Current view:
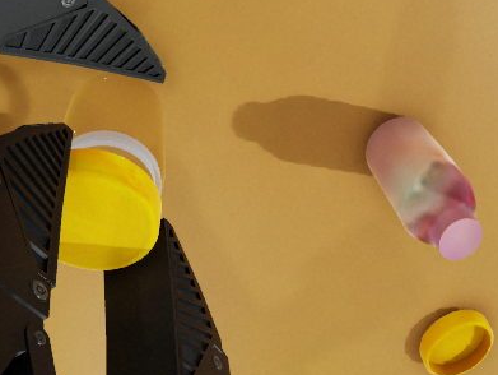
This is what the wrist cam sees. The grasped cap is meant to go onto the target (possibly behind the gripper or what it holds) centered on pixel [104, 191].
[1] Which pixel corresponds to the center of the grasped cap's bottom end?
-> (93, 199)
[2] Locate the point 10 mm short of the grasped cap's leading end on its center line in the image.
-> (87, 222)
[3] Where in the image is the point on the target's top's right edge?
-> (160, 201)
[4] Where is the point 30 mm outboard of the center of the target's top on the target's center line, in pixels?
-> (95, 243)
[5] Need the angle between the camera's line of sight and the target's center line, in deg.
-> 30°
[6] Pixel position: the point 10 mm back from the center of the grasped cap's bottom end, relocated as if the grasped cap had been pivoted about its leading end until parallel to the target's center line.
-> (89, 216)
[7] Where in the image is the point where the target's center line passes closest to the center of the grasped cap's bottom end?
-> (101, 205)
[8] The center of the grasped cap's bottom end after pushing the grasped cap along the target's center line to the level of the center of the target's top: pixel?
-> (95, 185)
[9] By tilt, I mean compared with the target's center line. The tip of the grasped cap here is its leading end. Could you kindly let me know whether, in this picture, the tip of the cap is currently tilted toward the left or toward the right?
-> The tip is tilted toward the right.
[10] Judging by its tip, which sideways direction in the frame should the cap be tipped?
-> Left
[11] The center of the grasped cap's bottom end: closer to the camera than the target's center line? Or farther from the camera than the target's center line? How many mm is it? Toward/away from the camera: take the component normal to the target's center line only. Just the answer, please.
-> closer, 1.7 mm
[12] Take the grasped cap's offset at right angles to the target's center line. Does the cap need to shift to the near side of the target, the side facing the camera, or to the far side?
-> far
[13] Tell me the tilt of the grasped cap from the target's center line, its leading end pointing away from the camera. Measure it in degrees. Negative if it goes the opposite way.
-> -14
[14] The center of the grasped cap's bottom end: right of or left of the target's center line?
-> left
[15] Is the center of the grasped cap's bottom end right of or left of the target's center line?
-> left
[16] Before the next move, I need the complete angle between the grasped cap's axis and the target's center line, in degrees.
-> 14°
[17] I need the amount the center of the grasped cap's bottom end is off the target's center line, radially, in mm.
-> 3.5 mm
